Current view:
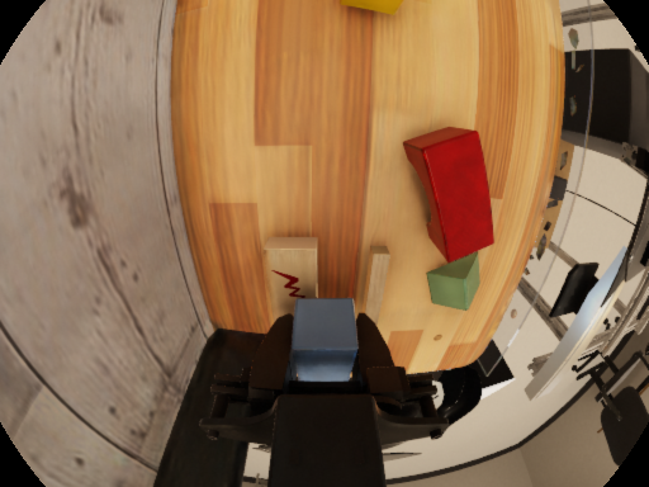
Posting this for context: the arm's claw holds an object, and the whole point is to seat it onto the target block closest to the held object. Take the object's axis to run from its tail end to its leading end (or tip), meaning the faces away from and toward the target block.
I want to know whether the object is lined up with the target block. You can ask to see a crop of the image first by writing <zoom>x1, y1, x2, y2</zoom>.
<zoom>190, 150, 430, 390</zoom>
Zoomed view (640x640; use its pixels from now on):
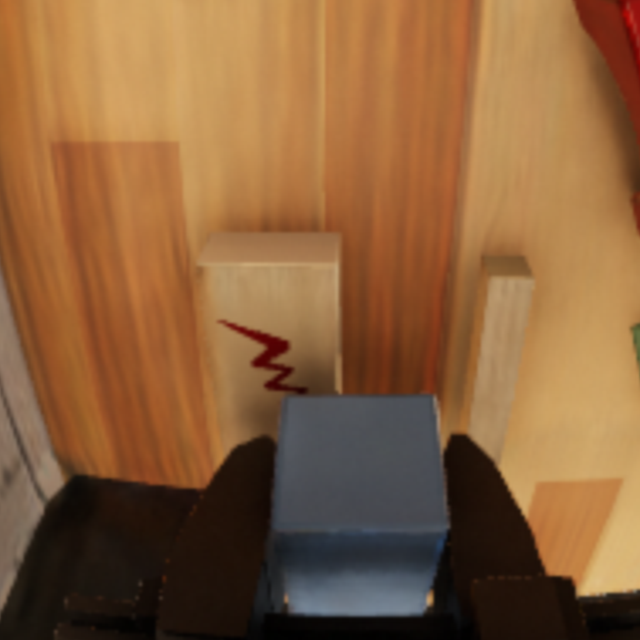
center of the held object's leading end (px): (356, 470)
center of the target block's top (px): (274, 384)
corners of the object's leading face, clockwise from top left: (277, 390), (437, 390), (414, 525), (298, 525)
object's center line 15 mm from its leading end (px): (356, 530)
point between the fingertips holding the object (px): (357, 476)
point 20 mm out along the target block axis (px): (264, 446)
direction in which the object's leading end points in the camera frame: [0.00, -0.66, 0.75]
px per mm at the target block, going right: 4.5
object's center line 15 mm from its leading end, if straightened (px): (356, 521)
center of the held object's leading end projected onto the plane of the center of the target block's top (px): (356, 436)
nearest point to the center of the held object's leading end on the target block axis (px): (269, 416)

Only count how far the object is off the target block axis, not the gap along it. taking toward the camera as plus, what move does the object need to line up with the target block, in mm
+14.0 mm

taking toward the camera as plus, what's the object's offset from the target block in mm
-14.0 mm

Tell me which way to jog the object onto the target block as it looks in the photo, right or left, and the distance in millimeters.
Left, 19.4 millimeters

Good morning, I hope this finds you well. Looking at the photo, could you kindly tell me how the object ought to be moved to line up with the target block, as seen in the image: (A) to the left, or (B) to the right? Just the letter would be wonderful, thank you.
A

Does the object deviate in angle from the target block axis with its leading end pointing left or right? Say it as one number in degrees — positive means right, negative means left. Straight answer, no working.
-2

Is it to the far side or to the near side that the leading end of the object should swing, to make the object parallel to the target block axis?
far side

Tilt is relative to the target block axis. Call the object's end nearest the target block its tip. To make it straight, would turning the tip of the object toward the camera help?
No
